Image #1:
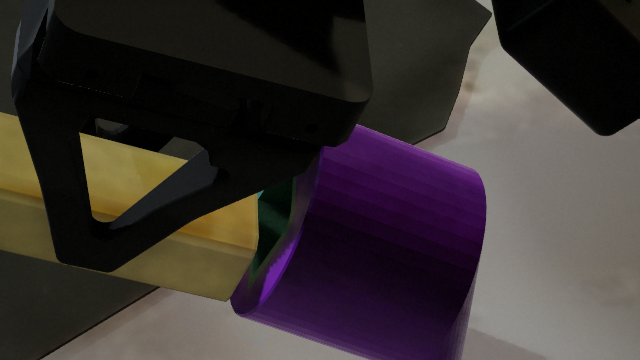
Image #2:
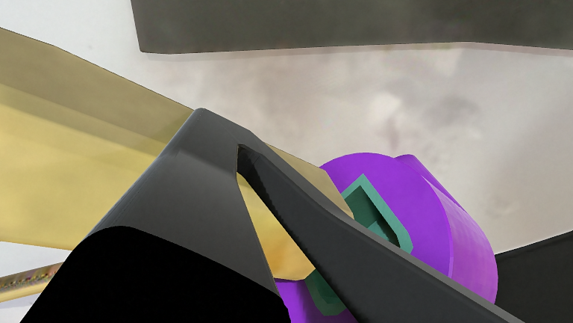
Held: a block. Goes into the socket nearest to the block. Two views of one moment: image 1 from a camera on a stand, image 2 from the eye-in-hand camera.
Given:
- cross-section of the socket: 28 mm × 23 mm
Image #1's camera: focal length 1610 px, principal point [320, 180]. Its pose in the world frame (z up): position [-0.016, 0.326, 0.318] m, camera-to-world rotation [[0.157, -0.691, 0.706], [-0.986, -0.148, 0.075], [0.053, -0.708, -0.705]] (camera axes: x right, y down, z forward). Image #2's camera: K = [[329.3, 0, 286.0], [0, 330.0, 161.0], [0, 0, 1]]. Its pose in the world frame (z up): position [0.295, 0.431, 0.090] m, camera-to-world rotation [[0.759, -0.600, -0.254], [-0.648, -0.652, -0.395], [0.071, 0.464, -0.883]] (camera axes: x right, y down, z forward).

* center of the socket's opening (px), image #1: [273, 210]
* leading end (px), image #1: [243, 236]
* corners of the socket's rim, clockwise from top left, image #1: [294, 144], [290, 222], [251, 277], [257, 199]
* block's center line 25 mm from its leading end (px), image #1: [151, 214]
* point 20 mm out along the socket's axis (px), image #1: [202, 185]
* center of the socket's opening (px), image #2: [344, 245]
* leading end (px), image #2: [313, 227]
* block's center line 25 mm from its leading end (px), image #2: [245, 208]
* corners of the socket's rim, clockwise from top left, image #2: [295, 242], [360, 184], [407, 249], [327, 311]
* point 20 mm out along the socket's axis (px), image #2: [300, 232]
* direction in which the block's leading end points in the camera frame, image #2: [0.72, 0.32, 0.61]
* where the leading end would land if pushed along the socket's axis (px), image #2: [321, 230]
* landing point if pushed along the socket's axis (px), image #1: [258, 242]
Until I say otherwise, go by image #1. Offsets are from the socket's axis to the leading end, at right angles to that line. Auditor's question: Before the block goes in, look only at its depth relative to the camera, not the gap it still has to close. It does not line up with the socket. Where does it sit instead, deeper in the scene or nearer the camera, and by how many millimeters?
Deeper in the scene, 3.2 mm
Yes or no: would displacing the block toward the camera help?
Yes
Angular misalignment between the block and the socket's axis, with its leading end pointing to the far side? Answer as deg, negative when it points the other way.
1
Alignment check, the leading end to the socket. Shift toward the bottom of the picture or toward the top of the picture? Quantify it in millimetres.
8.9 mm up
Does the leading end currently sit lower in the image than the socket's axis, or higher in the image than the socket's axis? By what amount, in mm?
8.9 mm lower
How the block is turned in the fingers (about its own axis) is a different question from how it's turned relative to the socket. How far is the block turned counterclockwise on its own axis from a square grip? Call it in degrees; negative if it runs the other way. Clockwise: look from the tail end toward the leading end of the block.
-1
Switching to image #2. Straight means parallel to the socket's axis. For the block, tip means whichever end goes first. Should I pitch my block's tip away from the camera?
Yes.
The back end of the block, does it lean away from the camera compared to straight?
Yes
